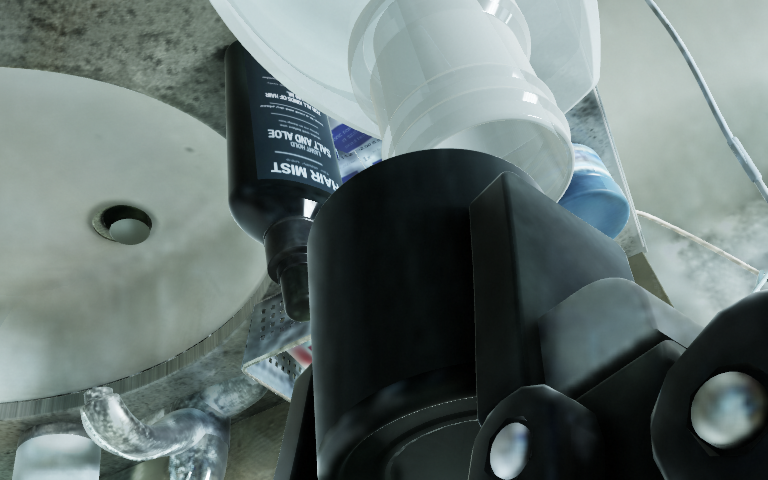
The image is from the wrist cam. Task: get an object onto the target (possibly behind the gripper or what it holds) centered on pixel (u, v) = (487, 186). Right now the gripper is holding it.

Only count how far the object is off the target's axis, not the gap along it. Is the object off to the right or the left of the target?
It's off to the left.
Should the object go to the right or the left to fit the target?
It should go to the right.
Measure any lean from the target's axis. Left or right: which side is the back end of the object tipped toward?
Left
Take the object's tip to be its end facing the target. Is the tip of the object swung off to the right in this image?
Yes.
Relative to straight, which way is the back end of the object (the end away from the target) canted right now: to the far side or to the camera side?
Camera side
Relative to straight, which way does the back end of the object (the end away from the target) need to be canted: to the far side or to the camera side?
Far side
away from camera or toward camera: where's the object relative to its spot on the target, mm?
toward camera, 8.6 mm
